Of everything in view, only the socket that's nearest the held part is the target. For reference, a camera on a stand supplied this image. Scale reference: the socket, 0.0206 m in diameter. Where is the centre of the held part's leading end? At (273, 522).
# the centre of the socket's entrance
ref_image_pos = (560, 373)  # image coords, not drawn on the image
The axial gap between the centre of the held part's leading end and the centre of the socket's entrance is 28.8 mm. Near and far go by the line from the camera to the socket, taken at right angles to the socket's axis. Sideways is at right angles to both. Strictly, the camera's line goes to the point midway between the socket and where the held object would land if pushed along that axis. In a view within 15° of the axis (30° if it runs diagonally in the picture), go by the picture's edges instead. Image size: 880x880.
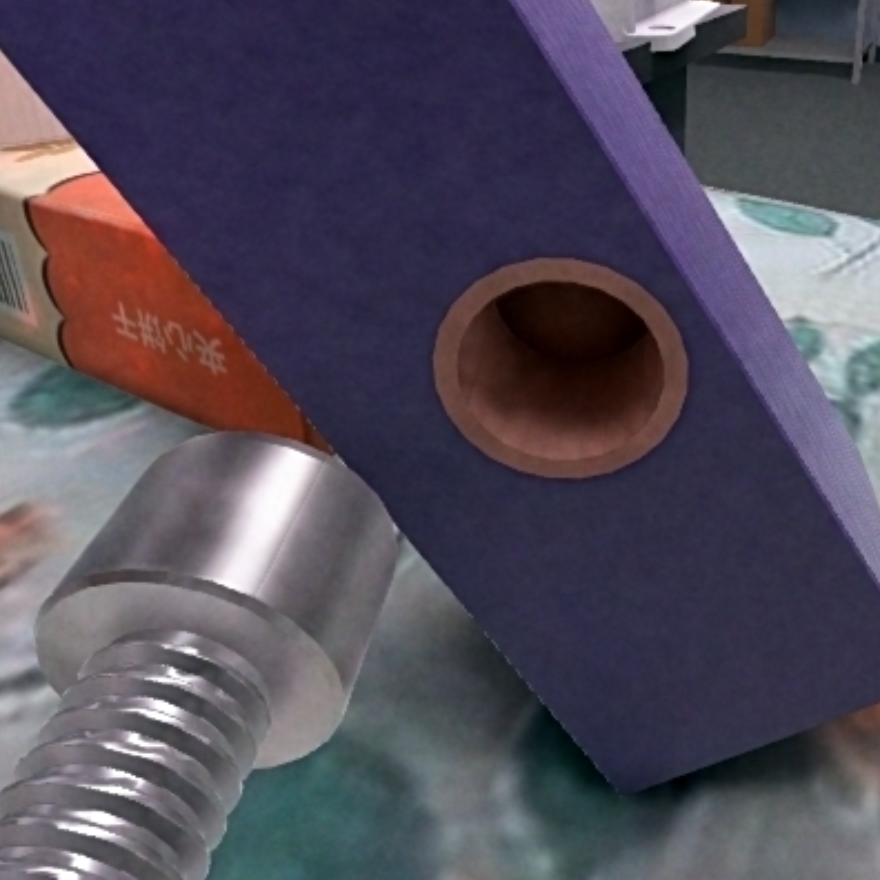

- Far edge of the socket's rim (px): (526, 453)
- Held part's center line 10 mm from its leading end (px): (188, 678)
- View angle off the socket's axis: 34 degrees
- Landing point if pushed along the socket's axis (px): (404, 303)
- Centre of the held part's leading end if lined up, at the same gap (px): (511, 621)
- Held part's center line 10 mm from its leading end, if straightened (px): (189, 663)

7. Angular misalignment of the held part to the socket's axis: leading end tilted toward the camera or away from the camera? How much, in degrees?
Toward, 7 degrees

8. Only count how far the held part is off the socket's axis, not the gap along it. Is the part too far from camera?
No

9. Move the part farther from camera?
Yes
